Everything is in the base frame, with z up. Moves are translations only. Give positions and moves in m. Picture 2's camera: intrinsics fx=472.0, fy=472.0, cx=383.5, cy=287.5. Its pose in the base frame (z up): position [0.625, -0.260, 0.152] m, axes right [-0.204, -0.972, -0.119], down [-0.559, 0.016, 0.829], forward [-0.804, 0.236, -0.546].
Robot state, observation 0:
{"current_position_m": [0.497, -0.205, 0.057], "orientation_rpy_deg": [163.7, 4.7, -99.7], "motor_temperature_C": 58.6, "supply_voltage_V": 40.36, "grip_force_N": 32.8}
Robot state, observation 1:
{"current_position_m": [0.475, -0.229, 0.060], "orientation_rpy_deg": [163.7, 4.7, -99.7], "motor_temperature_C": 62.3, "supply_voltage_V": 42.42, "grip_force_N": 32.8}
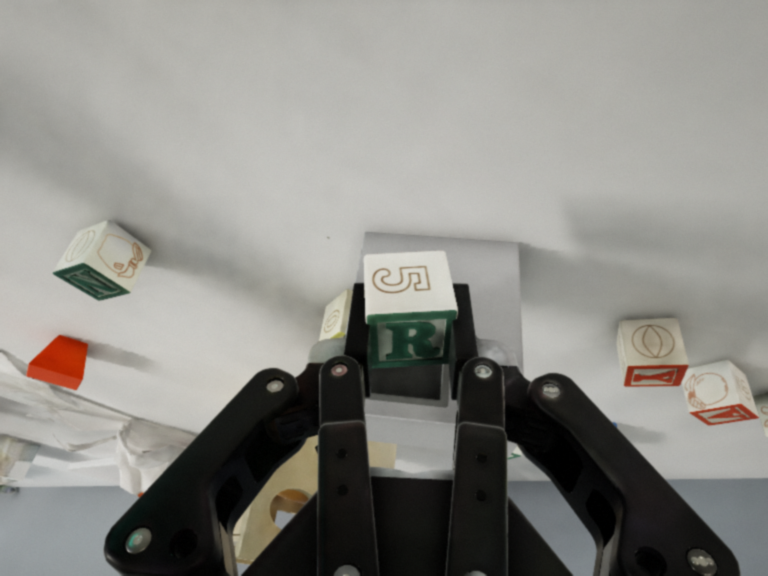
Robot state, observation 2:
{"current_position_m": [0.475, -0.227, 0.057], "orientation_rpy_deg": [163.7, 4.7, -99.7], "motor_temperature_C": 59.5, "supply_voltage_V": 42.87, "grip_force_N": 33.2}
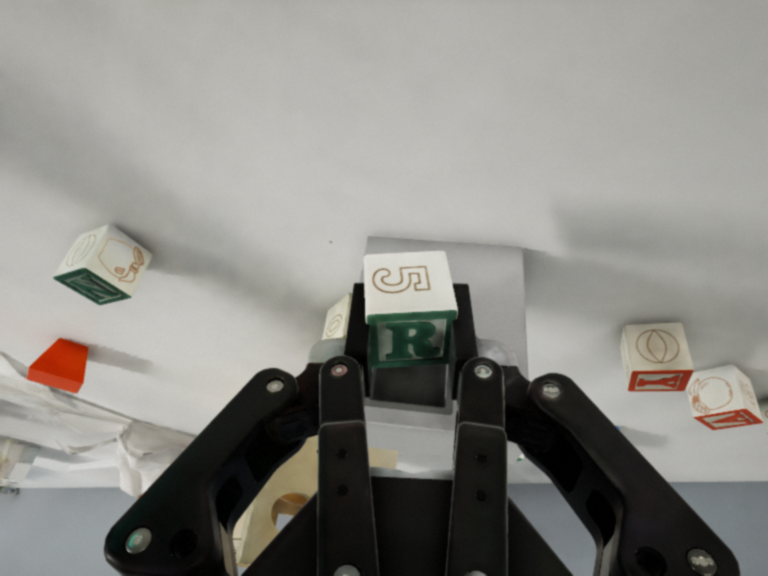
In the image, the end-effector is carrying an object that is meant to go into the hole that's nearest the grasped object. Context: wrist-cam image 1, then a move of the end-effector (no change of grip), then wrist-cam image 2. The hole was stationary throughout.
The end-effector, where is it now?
[0.475, -0.227, 0.057]

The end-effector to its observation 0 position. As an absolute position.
[0.497, -0.205, 0.057]
